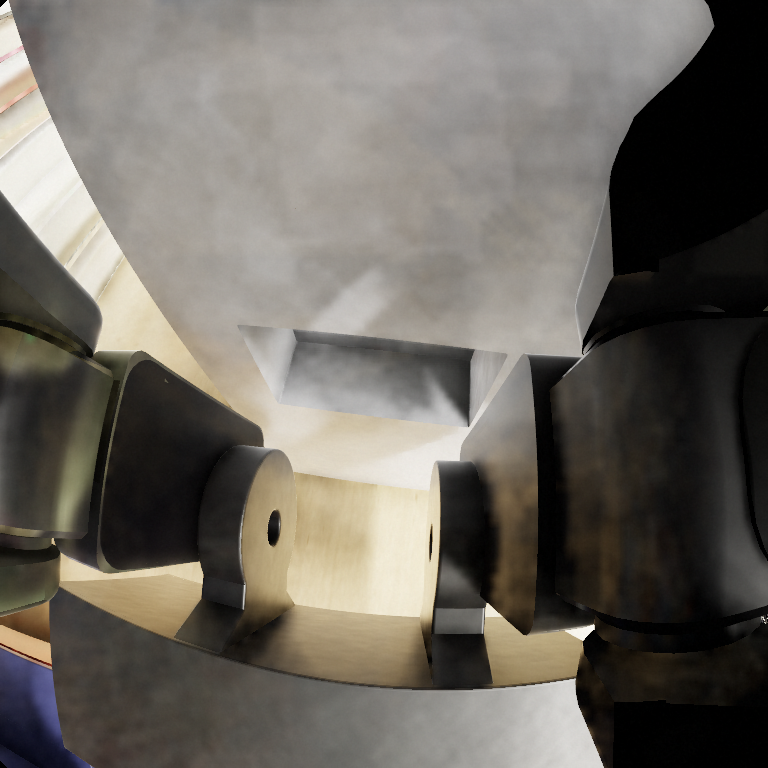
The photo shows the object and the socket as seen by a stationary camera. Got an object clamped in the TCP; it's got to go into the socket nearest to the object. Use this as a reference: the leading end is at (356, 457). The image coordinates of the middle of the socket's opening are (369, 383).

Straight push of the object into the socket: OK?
Not yet. Swing the object's rear end 4° left and 6° towards the camera, pivoting on its leading end. Turn it 2° clockwise, as seen from its rear end. Move the object 2.3 mm towards the camera. Then slide it straight in.
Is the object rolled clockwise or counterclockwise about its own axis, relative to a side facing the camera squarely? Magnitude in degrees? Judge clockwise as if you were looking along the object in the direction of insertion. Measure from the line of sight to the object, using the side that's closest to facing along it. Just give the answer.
counterclockwise, 8°
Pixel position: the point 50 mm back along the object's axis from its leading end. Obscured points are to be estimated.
(334, 756)
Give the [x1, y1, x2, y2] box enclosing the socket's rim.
[235, 324, 508, 427]
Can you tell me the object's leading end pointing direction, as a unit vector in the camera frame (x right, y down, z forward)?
[0.07, -0.92, 0.38]
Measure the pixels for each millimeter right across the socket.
6.4
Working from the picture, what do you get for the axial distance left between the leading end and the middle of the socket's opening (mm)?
11.4 mm
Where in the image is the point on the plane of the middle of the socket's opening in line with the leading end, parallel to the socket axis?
(368, 390)
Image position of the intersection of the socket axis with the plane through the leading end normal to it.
(357, 452)
